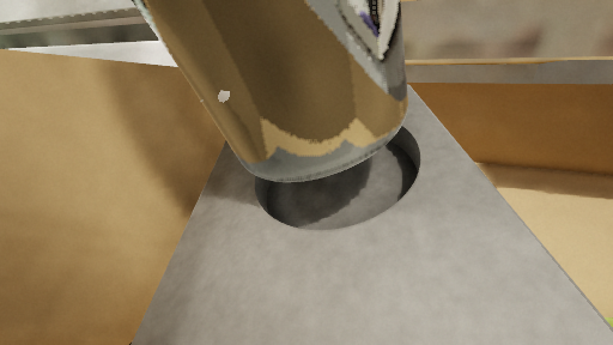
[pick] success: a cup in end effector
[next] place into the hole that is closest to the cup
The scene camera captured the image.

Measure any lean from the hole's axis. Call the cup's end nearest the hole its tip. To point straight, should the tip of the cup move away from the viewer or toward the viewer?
away
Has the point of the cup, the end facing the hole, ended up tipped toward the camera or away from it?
Toward the camera
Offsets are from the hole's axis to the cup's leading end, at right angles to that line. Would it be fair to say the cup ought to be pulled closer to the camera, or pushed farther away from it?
pulled
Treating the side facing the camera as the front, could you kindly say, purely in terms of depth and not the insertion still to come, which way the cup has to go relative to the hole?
Toward the front
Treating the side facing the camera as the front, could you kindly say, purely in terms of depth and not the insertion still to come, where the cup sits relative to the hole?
Behind it
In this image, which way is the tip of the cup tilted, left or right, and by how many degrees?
Right, 3 degrees
